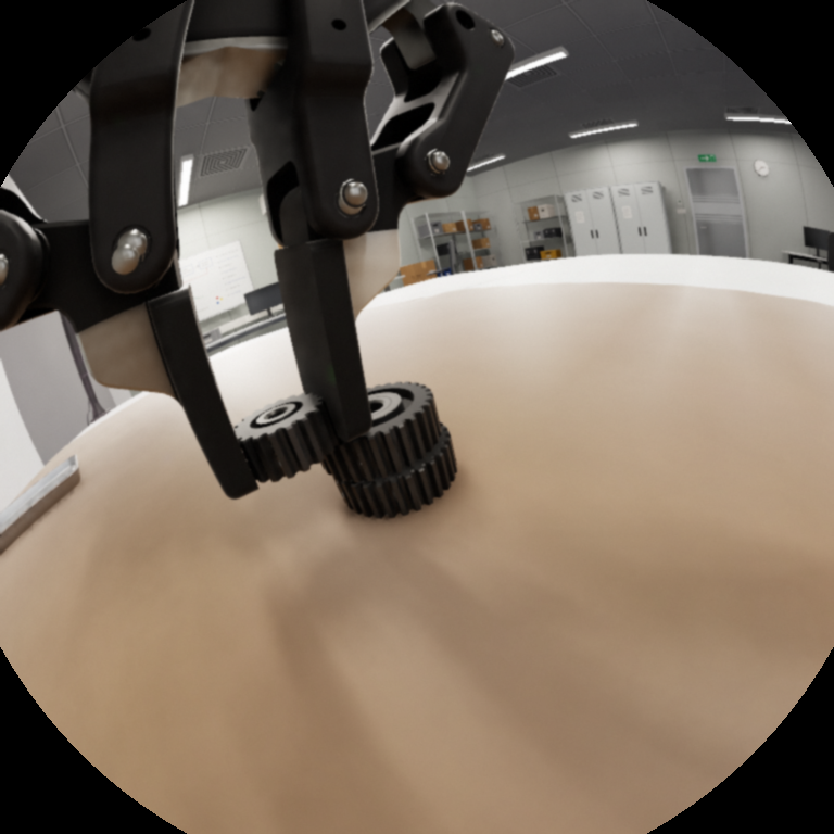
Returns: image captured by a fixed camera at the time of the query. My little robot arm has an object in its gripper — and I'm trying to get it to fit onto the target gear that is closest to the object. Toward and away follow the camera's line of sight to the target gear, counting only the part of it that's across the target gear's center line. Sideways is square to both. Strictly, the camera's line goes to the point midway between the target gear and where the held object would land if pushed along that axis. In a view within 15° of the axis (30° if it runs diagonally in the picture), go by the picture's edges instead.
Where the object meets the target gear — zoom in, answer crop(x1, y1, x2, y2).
crop(110, 230, 590, 710)
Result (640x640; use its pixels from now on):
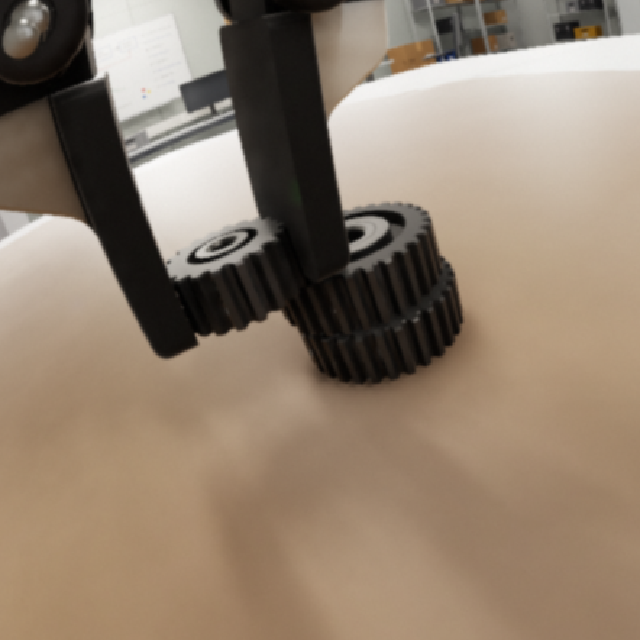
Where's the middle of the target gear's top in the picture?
[345, 236]
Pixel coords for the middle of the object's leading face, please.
[243, 297]
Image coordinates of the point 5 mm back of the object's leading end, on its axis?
[232, 270]
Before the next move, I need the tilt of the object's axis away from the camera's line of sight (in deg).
67
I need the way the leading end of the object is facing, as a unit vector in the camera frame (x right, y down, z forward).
[0.23, 0.89, 0.41]
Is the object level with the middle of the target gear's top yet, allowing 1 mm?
yes
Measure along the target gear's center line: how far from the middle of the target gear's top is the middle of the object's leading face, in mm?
0.4 mm
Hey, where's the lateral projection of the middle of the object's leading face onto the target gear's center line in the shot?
[344, 234]
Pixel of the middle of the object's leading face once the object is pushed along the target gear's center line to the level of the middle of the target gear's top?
[244, 299]
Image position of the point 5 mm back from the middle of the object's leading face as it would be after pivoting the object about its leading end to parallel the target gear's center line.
[231, 270]
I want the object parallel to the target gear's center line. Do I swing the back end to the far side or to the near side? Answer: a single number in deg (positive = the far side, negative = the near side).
-1
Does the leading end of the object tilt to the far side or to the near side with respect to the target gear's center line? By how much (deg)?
1 degree to the near side
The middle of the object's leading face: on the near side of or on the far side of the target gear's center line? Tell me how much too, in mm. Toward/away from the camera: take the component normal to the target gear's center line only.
9.4 mm to the near side
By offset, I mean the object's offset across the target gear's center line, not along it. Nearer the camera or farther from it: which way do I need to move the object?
Farther from it.
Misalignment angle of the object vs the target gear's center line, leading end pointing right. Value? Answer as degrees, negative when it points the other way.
-1
